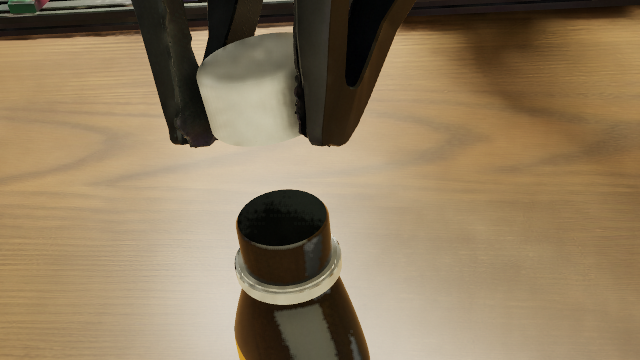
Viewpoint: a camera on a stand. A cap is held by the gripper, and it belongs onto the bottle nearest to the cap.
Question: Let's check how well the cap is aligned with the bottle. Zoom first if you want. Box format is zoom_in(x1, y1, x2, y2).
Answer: zoom_in(80, 50, 390, 360)
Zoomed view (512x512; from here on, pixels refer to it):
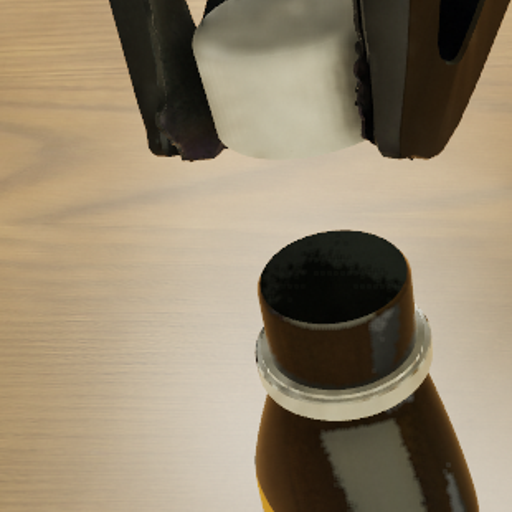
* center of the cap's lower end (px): (317,106)
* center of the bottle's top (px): (333,274)
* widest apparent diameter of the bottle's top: 157 px
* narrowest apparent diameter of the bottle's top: 97 px
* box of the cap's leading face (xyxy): [217, 58, 418, 160]
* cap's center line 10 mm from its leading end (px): (301,45)
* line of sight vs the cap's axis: 64.0°
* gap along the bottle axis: 30.4 mm
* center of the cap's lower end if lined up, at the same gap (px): (310,113)
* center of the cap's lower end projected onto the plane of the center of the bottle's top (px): (340,266)
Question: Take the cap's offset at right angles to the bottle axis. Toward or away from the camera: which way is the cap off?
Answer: Away from the camera
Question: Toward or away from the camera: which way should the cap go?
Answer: Toward the camera
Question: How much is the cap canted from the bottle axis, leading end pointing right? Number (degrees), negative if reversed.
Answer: 6.1
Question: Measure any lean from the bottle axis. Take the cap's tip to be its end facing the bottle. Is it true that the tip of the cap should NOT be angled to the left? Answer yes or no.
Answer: no
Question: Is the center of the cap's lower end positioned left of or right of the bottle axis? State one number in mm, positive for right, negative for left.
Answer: 1.3
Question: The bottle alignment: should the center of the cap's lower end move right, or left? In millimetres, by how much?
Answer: 1.3 mm left
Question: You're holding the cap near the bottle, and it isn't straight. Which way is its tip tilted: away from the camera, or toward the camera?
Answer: toward
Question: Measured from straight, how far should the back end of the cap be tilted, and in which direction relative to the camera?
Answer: 4.4°, toward the camera
